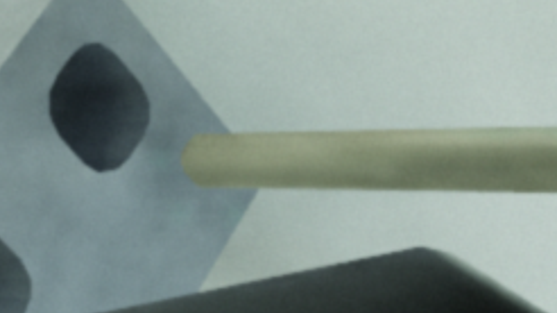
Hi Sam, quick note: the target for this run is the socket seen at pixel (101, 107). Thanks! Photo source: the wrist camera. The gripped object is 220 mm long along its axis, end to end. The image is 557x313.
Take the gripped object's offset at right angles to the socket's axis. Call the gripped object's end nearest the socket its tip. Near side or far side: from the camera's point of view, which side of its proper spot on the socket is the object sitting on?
Far side
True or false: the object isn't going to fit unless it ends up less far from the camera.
True
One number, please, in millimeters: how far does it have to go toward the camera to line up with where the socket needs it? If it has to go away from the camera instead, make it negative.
+6.0 mm
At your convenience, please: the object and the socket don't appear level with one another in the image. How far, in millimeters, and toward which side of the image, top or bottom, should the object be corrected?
Toward the top, 5.2 mm
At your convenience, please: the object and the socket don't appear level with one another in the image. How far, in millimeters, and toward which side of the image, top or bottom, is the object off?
Toward the bottom, 5.2 mm
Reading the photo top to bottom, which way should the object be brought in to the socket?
Toward the top
